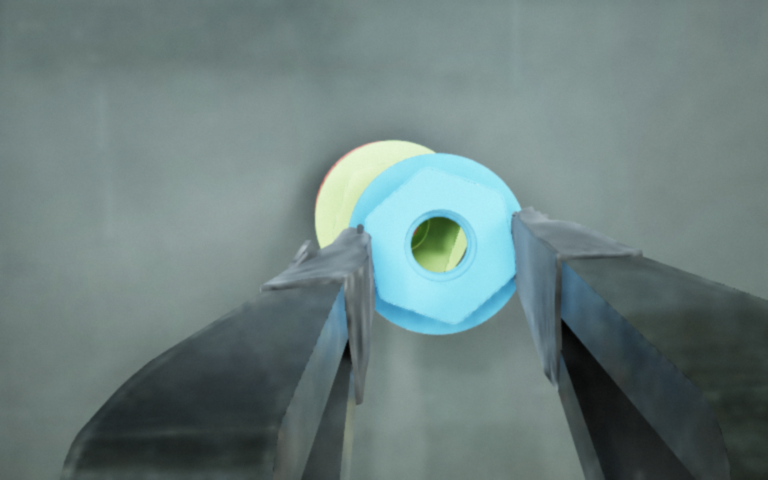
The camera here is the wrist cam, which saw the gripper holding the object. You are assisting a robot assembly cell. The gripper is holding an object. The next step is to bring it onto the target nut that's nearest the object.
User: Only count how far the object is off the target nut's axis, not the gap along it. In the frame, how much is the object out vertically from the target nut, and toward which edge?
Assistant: 4 mm, toward the bottom edge

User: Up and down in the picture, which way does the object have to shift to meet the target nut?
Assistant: Up

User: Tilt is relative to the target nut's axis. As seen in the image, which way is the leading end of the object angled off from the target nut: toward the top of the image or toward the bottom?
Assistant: bottom

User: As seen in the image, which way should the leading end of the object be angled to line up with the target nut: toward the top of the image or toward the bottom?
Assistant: top

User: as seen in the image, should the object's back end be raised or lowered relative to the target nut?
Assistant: it should be lowered.

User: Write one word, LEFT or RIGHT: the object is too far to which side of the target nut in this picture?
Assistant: RIGHT

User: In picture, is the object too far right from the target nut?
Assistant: Yes

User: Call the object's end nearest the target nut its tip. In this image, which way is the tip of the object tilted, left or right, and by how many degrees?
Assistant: Right, 5 degrees

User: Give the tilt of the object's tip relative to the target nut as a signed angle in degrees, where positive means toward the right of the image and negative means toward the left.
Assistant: +5°
